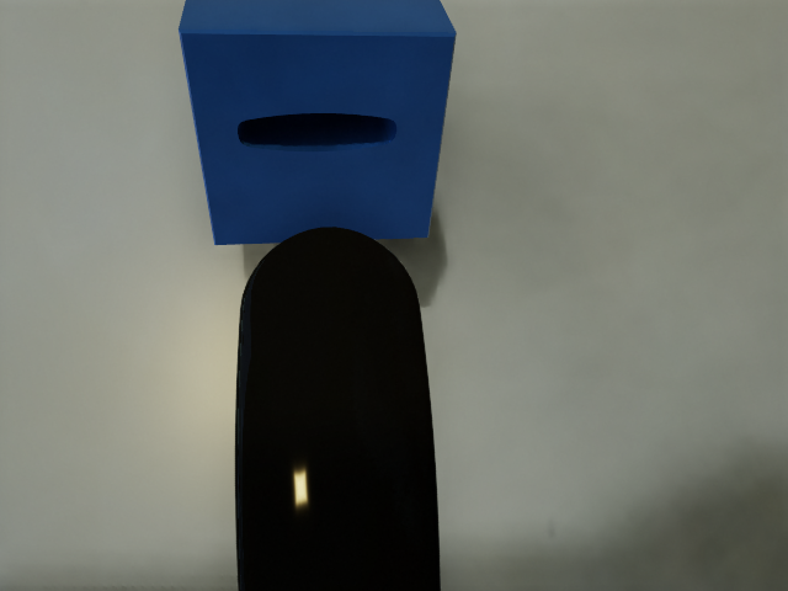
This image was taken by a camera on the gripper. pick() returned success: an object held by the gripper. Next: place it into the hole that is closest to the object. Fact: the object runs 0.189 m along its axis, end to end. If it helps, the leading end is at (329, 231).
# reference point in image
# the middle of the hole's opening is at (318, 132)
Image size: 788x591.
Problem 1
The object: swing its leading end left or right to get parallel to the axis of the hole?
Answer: left
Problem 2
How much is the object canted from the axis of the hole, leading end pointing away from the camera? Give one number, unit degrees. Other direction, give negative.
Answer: -22
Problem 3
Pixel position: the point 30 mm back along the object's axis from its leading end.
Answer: (336, 504)
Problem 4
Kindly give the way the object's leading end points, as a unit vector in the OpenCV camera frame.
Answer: [-0.06, -0.92, 0.40]
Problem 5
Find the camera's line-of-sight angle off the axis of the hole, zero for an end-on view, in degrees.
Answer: 30 deg
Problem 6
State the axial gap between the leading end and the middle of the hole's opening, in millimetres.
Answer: 21.9 mm
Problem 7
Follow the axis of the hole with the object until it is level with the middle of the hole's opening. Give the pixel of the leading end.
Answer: (319, 132)
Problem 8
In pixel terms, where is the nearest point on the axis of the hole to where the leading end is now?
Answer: (328, 231)
